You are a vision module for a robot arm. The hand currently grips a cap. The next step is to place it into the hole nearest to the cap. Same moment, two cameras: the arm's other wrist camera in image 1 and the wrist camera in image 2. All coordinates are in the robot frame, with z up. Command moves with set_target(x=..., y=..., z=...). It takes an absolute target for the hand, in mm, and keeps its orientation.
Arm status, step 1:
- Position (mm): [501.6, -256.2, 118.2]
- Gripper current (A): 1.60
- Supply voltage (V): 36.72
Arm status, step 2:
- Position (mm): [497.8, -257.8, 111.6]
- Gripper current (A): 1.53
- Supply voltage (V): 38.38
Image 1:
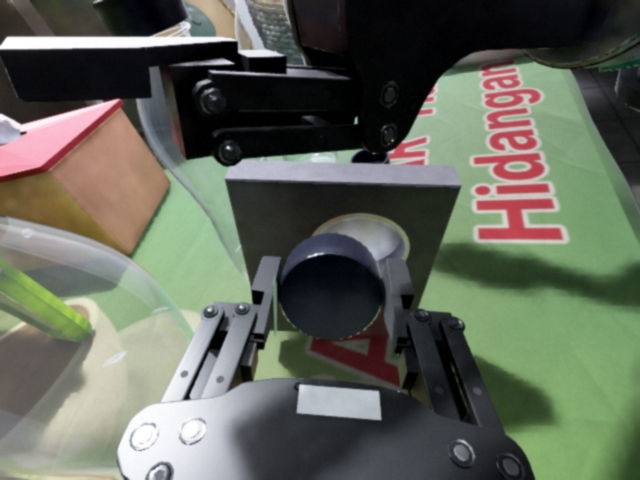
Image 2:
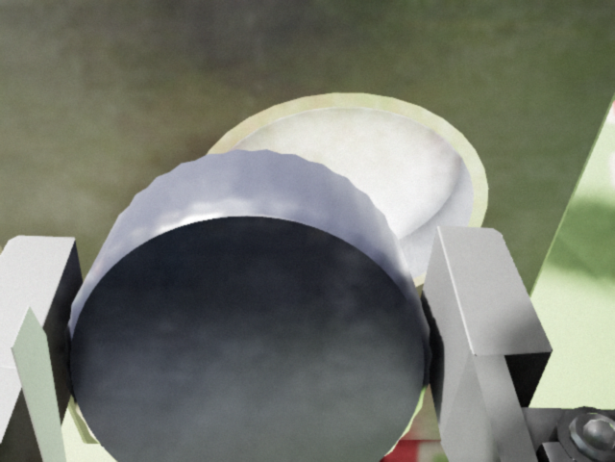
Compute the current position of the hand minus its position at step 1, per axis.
[-3.8, -1.6, -6.6]
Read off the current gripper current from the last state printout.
1.53 A
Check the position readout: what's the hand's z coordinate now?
111.6
